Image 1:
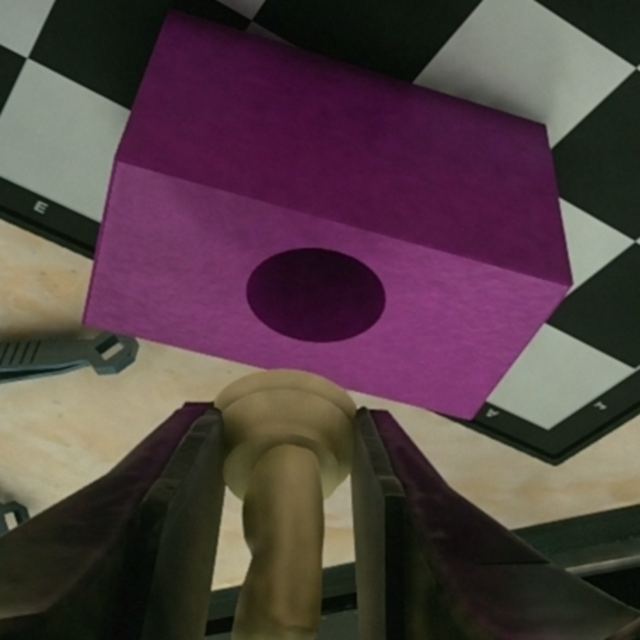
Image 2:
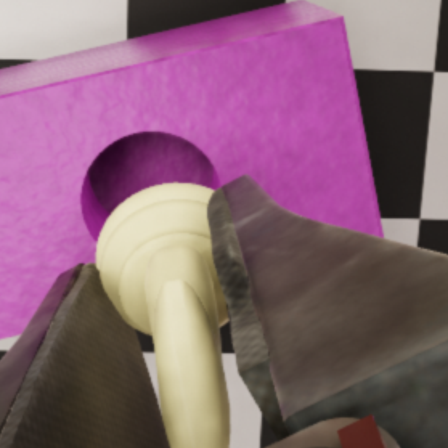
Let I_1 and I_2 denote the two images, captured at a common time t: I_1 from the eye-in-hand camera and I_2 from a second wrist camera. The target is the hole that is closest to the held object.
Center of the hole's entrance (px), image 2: [151, 200]
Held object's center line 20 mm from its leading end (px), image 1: [279, 524]
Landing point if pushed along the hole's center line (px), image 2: [171, 203]
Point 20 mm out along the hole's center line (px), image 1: [306, 383]

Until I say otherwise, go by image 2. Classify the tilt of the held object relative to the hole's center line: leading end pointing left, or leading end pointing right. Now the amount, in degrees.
Left, 1°
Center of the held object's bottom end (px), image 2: [176, 253]
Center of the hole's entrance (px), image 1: [315, 297]

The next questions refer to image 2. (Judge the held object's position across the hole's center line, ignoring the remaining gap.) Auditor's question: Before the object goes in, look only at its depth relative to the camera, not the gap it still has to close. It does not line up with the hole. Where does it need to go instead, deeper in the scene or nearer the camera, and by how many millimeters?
Nearer the camera, 0.8 mm

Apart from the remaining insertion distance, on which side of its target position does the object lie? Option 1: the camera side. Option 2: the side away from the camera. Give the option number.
2
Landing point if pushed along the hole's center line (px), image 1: [300, 288]
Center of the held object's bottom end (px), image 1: [284, 423]
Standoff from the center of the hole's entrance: 29.9 mm
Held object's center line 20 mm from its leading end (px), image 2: [183, 321]
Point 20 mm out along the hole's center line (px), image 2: [152, 232]

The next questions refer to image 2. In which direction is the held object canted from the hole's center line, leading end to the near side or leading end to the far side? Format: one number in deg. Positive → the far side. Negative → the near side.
-10

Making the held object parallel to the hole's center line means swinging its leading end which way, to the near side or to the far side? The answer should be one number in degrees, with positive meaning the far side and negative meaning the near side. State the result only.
10
